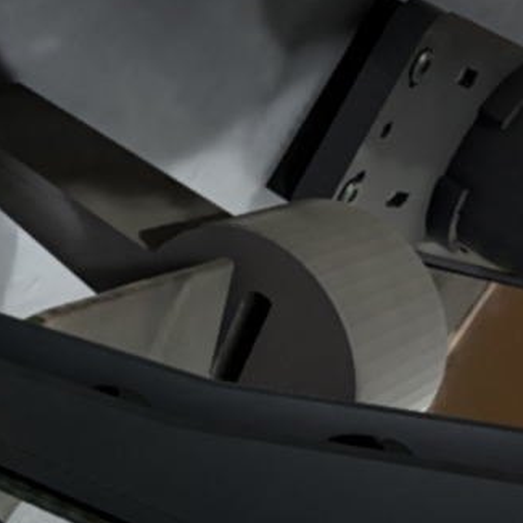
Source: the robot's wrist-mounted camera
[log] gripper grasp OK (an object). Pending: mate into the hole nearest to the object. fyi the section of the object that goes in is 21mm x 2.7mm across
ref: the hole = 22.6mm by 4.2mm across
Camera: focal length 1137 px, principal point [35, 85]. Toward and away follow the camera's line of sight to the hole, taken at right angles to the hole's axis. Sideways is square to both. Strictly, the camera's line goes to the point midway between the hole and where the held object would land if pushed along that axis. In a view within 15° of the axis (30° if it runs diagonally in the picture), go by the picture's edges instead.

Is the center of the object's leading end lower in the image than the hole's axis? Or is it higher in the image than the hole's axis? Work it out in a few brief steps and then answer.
Leading end at [214, 328], hole at [231, 360]
Gap along the axis ≈ 1.5 mm
Pushed straight in, it lands at [220, 325]
Its miss has a component of 36.3 px up in the image
Scale that way ≈ 7.46 px/mm
Offset = 36.3 / 7.46 = 4.9 mm
=> higher
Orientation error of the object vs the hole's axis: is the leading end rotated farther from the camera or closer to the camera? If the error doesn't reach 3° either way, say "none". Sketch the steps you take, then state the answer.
If it were straight, the object would be seen about 37° from end-on
It's seen about 33° from end-on
Its back end leans 37 - 33 = 4° closer to the camera, so its leading end points farther from the camera
=> farther
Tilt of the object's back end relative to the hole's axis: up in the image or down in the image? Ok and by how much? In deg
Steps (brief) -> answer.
Leading end at [214, 328]
10 mm back along its center line: [175, 343]
If it were straight, that would be at [171, 343]
The difference has a component of 1.6 px down in the image
At about 7.83 px/mm, that's 1.6 / 7.83 = 0.2 mm
Its back end leans asin(0.2 / 10) = 1° that way, so its leading end points up in the image
=> down, 1°
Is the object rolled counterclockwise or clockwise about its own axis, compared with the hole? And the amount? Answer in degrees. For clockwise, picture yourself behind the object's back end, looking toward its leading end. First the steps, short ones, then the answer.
Across its leading end, its midline runs from [200, 395] to [228, 258]
Matched to the hole, that would run from [186, 387] to [243, 266]
So it's rolled about 13° counterclockwise
=> counterclockwise, 13°
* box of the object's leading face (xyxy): [193, 255, 235, 399]
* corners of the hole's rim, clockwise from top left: [249, 284], [273, 302], [213, 433], [191, 415]
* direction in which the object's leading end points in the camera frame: [0.63, -0.04, 0.78]
